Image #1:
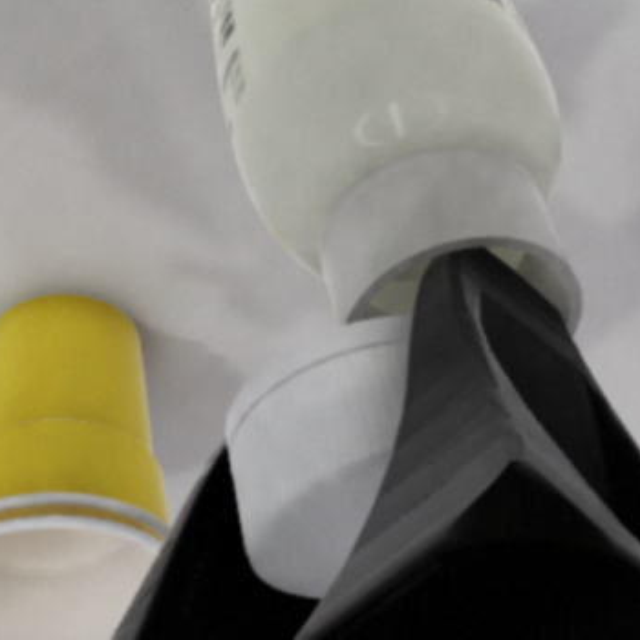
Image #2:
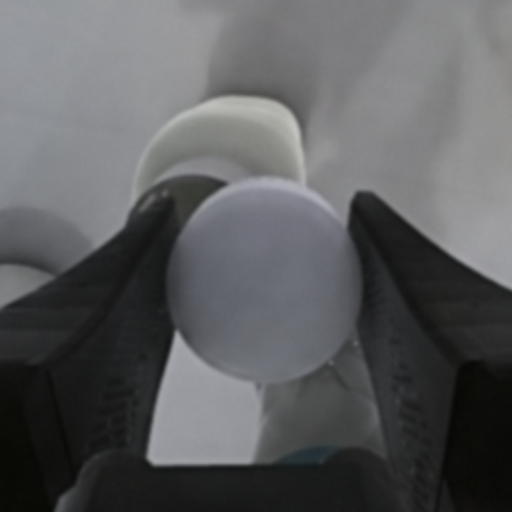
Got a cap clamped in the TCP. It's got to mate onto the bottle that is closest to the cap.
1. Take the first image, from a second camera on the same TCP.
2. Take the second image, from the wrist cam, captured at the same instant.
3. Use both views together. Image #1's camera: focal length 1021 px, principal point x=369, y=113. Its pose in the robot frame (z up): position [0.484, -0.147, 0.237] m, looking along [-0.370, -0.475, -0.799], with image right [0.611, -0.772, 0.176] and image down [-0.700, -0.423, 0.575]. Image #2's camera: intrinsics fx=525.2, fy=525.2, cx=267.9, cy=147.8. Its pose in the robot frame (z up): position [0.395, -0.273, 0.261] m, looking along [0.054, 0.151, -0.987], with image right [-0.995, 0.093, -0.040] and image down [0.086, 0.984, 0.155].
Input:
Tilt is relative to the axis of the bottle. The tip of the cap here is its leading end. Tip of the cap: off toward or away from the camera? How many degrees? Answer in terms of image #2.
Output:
Away, 6°

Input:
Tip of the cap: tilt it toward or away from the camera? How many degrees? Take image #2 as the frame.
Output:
Toward, 6°
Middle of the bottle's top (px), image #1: x=463, y=329
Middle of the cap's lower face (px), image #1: x=368, y=407
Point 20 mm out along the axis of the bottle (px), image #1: x=505, y=454
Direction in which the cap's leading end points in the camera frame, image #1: [-0.23, -0.64, 0.73]
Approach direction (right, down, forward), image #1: [-0.18, -0.58, 0.80]
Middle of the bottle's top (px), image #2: x=194, y=245
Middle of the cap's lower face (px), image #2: x=265, y=263
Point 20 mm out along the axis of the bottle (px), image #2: x=176, y=280
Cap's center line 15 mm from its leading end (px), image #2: x=264, y=284
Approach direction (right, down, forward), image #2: [0.04, -0.16, 0.99]
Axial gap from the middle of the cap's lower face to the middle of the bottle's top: 3 mm
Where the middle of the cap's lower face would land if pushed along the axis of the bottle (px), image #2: x=266, y=258
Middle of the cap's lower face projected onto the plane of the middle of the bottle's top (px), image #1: x=364, y=390
